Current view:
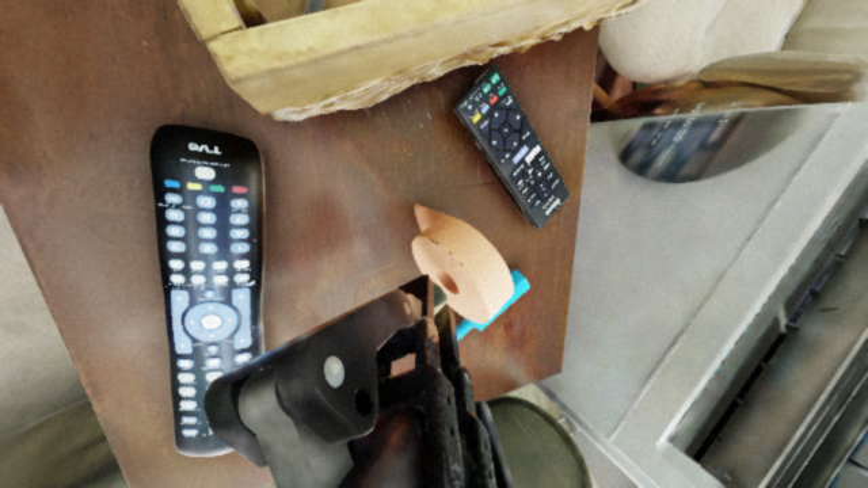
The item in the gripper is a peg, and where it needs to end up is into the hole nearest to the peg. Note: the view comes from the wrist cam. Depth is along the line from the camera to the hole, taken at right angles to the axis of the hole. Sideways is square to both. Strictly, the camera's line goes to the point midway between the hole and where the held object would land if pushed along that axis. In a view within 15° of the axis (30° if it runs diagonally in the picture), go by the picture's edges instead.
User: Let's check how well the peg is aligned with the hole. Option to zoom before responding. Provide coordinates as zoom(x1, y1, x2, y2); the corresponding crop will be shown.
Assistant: zoom(380, 200, 520, 340)
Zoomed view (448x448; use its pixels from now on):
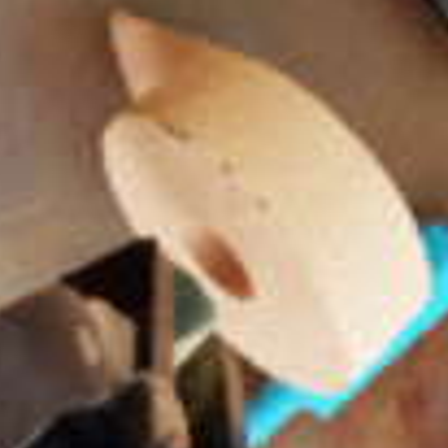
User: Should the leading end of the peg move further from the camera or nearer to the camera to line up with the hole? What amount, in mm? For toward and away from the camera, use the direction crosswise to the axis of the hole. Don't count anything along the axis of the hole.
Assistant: Unclear from this view: probably between 1.0 mm nearer and 10.0 mm further. A closer look or another angle would help.
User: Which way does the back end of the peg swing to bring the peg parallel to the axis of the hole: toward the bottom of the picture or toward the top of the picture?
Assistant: Up
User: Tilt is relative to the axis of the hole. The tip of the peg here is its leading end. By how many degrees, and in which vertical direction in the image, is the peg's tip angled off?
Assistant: 6.2° up
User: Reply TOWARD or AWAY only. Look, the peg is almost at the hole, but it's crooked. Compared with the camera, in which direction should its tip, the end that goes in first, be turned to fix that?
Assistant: TOWARD
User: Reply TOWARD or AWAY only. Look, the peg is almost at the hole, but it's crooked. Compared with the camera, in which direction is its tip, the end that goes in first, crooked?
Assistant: AWAY
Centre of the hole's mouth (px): [215, 259]
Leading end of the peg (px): [179, 287]
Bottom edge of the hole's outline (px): [250, 300]
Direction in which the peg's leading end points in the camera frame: [0.64, -0.62, 0.45]
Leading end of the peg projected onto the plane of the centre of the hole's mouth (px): [217, 254]
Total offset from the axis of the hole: 2.6 mm
